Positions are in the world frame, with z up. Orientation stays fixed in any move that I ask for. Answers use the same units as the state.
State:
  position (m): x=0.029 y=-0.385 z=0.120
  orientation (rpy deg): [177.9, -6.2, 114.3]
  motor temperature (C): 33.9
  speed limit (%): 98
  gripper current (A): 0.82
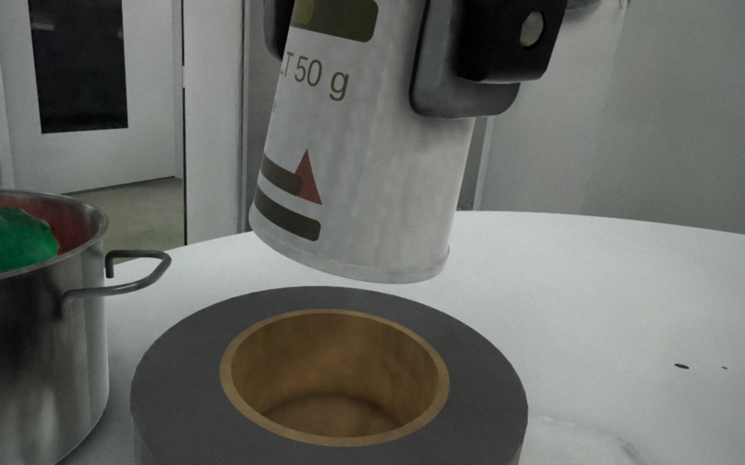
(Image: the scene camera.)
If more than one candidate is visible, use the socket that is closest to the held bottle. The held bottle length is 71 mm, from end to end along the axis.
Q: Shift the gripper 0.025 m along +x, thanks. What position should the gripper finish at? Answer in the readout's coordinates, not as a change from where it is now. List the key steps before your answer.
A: Now at x=0.029 y=-0.385 z=0.120
Move by x=0.025 y=0.000 z=0.000
x: 0.029 + 0.025 = 0.054
y: -0.385 + 0.000 = -0.385
z: 0.120 + 0.000 = 0.120
Answer: x=0.054 y=-0.385 z=0.120
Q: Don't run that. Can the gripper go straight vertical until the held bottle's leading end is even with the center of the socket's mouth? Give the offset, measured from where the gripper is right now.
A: x=0.000 y=0.000 z=-0.032
